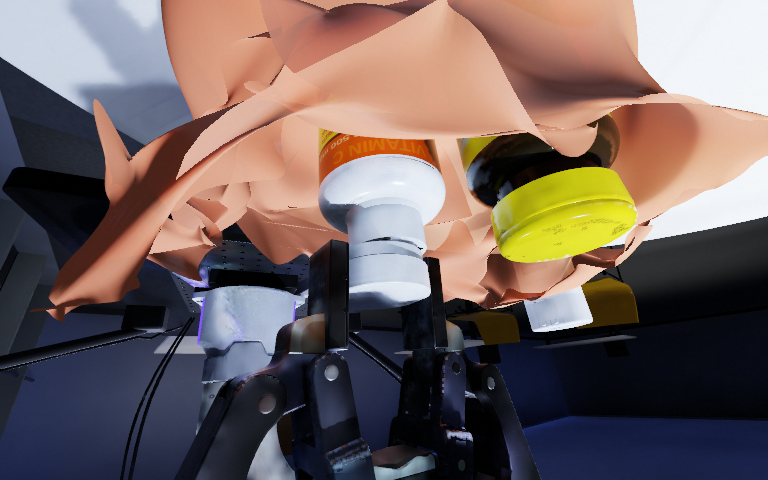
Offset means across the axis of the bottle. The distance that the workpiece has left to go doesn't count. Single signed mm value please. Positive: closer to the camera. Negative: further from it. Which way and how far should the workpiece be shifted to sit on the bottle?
1.7
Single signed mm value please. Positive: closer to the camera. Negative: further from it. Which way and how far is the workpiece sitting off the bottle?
-1.7
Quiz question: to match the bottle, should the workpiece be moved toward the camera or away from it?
Toward it
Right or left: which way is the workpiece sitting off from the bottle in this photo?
left
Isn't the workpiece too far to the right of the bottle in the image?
No
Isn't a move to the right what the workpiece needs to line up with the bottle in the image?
Yes
